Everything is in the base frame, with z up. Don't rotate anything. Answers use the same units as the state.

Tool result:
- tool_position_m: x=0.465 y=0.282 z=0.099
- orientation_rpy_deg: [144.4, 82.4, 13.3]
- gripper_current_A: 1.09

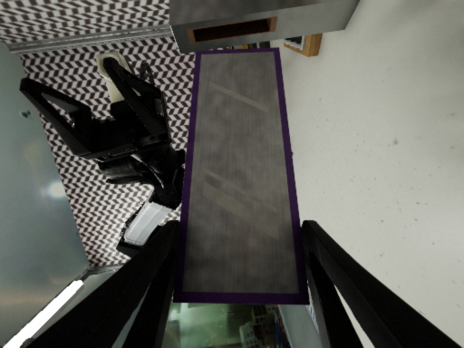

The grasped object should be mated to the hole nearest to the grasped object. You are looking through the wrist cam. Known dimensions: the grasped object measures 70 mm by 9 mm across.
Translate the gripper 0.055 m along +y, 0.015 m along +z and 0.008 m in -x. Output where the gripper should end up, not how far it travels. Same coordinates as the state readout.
x=0.457 y=0.337 z=0.114
